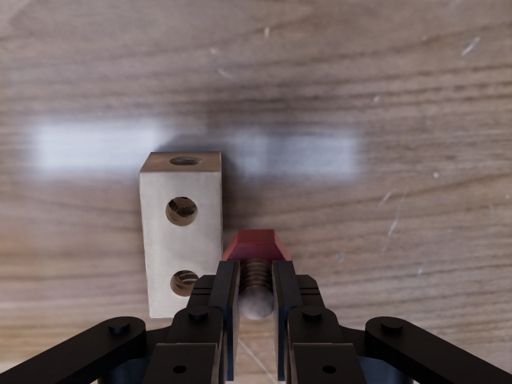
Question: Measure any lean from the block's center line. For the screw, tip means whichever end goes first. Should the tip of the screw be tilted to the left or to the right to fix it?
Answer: The tip should be tilted to the left.

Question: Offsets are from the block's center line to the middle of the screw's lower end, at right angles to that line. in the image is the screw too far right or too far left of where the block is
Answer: too far right

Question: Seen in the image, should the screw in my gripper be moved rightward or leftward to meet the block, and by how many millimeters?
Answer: Leftward, 27.4 mm

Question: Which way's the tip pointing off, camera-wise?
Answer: Toward the camera.

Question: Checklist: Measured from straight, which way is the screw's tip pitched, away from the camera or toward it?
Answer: The tip is pitched 2° toward the camera.

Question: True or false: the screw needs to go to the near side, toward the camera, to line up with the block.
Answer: True
